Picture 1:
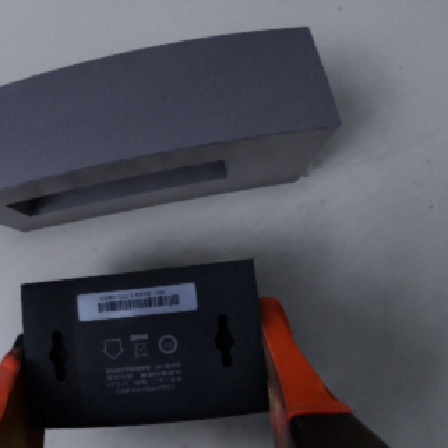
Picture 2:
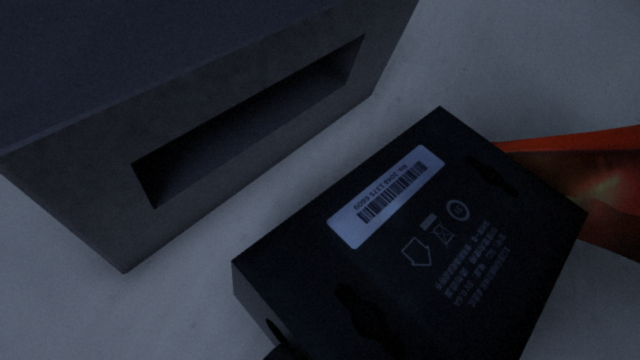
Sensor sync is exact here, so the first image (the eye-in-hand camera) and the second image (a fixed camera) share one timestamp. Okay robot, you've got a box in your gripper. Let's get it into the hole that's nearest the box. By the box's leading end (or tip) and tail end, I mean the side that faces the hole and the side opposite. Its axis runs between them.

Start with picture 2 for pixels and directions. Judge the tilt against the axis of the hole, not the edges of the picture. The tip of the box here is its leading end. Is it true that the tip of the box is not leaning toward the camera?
Yes

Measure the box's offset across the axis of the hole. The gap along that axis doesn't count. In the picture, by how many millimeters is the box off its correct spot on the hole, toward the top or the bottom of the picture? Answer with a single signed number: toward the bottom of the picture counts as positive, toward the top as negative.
+0.7 mm

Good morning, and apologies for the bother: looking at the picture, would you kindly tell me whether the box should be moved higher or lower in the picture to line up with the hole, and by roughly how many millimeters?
Higher, by 0.7 mm

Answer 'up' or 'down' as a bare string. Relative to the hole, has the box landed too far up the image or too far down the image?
down

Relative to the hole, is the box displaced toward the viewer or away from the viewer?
Away from the viewer
